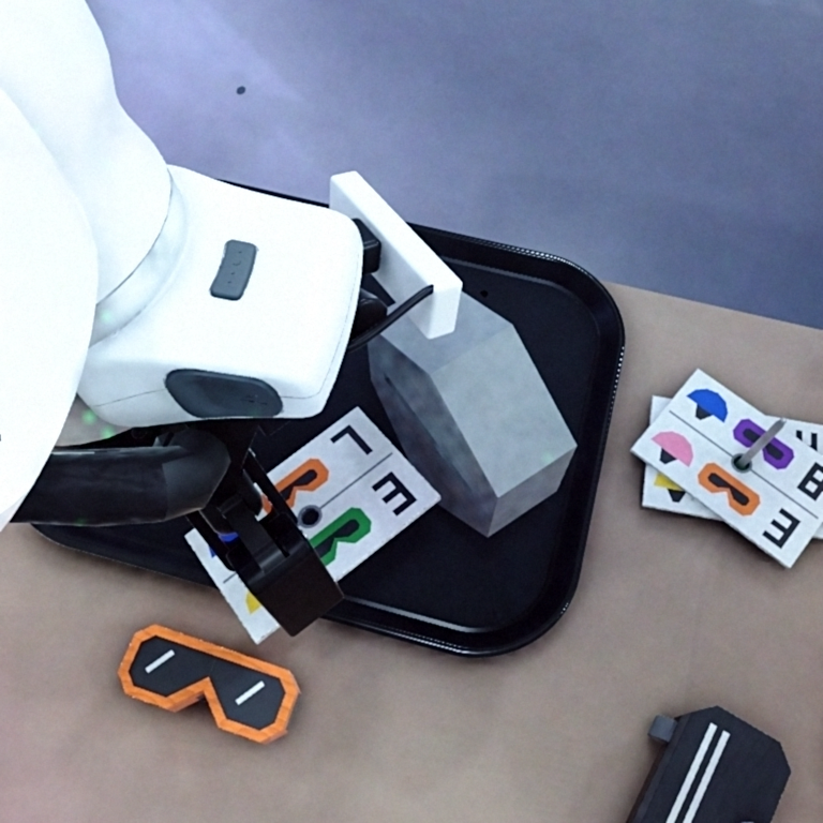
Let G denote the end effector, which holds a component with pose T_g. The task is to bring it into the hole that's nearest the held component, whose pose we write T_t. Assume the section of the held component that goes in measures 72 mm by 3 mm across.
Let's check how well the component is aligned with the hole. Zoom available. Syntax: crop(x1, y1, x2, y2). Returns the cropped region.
crop(80, 270, 530, 720)
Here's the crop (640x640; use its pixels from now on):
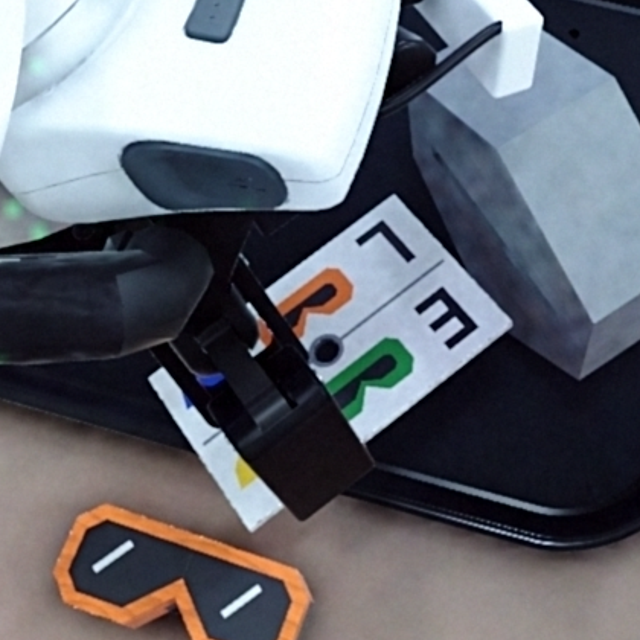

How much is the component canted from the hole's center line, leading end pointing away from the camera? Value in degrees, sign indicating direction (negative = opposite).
-2

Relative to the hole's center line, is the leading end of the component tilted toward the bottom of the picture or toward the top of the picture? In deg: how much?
5° up

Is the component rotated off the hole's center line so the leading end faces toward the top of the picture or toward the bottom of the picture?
Up

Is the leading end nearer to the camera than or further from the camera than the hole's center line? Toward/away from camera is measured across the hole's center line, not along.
Further

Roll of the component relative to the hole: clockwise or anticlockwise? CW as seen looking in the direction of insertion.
Anticlockwise

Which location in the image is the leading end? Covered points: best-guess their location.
[451, 257]

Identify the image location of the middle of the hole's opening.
[492, 230]

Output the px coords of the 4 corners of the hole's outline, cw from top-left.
[431, 144], [557, 313], [555, 321], [432, 154]

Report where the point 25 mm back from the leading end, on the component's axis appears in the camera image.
[395, 299]

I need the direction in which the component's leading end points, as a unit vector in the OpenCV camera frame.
[0.78, -0.59, 0.19]

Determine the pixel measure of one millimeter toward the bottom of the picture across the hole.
2.9

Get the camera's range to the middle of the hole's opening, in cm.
43.8 cm

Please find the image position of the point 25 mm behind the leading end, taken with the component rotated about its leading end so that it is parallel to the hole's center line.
[392, 294]

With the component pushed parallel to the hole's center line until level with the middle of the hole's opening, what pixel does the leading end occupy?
[486, 234]

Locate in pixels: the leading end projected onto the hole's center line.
[456, 253]
